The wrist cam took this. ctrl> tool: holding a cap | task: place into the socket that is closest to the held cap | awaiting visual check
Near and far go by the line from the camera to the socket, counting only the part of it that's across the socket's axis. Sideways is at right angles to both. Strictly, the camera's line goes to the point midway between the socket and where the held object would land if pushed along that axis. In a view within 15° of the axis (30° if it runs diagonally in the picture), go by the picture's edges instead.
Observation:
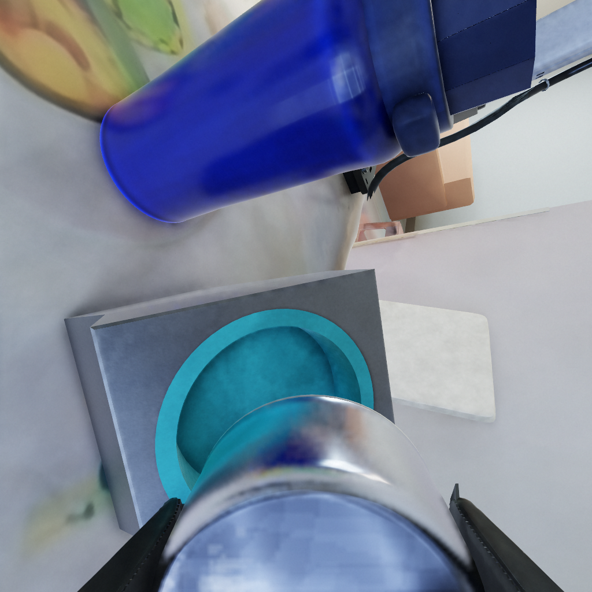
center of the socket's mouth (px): [280, 423]
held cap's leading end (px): [314, 506]
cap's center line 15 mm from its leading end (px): [314, 548]
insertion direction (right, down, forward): [-0.41, -0.05, 0.91]
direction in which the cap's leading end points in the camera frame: [0.05, -0.07, 1.00]
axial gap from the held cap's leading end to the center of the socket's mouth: 27.3 mm
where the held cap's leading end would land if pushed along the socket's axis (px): [280, 460]
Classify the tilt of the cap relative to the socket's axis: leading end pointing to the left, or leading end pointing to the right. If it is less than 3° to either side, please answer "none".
right
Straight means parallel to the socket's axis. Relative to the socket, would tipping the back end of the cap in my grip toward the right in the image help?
Yes
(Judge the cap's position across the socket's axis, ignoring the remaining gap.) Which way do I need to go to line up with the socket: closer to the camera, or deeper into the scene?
Closer to the camera.
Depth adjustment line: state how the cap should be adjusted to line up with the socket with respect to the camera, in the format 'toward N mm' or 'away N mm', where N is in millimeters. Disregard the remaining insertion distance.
toward 11.7 mm
